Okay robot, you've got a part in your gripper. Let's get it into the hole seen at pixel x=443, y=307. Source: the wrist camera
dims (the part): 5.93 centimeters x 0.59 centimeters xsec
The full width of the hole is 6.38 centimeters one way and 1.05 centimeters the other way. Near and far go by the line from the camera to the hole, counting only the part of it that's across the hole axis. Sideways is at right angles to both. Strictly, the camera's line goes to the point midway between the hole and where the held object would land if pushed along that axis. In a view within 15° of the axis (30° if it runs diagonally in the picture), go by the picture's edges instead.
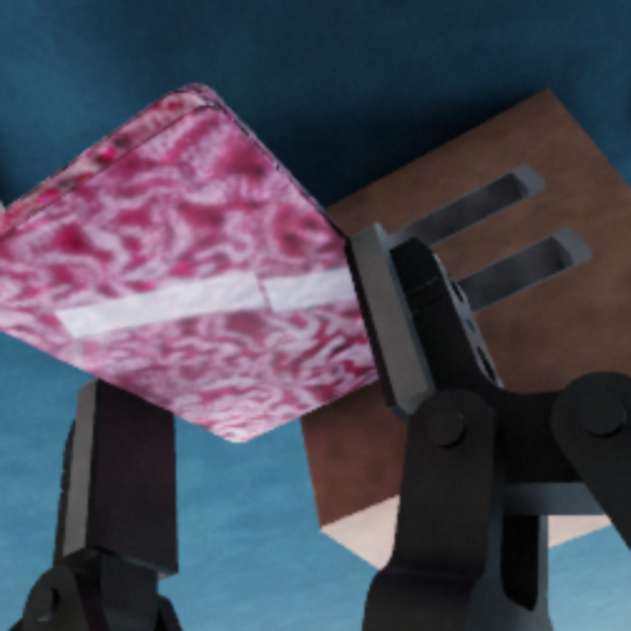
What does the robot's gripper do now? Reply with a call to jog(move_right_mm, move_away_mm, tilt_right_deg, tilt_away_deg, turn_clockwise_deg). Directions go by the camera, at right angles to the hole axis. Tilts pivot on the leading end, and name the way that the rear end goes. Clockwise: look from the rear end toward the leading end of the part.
jog(33.3, 1.3, 5, 5, -1)
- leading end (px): (333, 388)
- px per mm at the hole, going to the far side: 3.2
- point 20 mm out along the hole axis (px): (412, 260)
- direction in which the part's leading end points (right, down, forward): [0.51, 0.46, 0.73]
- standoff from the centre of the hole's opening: 4.0 mm
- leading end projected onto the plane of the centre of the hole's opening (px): (340, 396)
